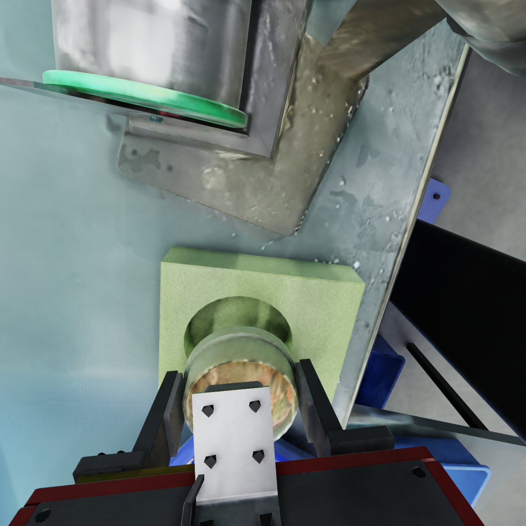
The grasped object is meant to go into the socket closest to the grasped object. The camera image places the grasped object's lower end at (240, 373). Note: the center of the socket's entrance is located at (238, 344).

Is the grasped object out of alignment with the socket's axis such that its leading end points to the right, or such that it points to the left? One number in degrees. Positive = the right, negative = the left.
-1

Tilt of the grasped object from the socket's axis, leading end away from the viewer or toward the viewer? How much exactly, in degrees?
4° away

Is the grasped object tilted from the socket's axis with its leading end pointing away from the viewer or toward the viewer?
Away

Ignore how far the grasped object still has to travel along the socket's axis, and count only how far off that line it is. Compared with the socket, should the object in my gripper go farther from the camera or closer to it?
It should go closer to the camera.

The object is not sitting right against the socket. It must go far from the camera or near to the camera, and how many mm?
Near to the camera, by 16.5 mm.

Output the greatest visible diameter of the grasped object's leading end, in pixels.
109

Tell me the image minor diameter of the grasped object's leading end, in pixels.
92

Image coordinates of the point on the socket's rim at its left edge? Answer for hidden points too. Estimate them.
(183, 344)

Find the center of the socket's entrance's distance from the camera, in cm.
21.4 cm

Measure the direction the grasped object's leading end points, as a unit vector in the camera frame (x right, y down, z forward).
[-0.08, -0.30, 0.95]

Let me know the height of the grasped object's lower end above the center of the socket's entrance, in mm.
9.6

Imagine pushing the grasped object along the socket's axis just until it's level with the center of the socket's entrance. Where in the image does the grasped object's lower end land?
(241, 364)

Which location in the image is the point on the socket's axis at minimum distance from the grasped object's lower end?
(238, 353)

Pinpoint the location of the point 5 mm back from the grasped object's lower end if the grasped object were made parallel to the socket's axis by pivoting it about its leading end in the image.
(240, 379)

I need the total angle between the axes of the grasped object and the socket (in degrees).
4
